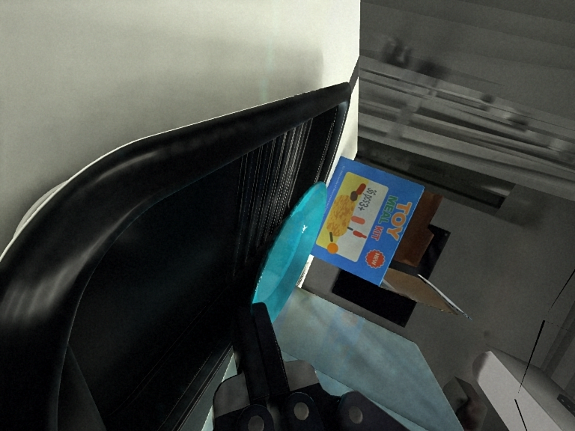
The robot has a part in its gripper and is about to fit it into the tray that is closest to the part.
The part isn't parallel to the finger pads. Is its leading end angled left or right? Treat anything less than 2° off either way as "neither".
Left

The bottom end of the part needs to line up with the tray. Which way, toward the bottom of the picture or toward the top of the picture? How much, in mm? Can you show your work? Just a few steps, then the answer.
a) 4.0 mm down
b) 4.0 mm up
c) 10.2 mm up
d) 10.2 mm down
Leading end at (280, 254), tray at (276, 234)
Gap along the axis ≈ 5.7 mm
Pushed straight in, it lands at (271, 250)
Its miss has a component of 17.1 px toward the bottom of the picture
Scale that way ≈ 1.68 px/mm
Offset = 17.1 / 1.68 = 10.2 mm
Final answer: c

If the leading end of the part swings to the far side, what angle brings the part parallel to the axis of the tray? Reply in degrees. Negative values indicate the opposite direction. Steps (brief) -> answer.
If it were straight, the part would be seen about 79° from end-on
It's seen about 76° from end-on
Its rear end leans 79 - 76 = 3° to the near side, so its leading end points to the far side
Final answer: -3

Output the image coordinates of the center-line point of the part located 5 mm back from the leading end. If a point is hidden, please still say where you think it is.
(287, 257)

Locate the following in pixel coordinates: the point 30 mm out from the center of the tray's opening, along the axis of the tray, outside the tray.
(323, 254)

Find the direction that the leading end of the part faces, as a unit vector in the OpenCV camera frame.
[-0.88, -0.38, 0.28]

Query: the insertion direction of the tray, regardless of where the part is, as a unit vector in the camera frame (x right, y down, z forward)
[-0.90, -0.38, 0.22]

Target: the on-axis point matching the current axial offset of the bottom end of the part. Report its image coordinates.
(285, 237)

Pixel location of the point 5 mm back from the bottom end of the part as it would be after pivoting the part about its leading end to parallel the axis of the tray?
(287, 257)
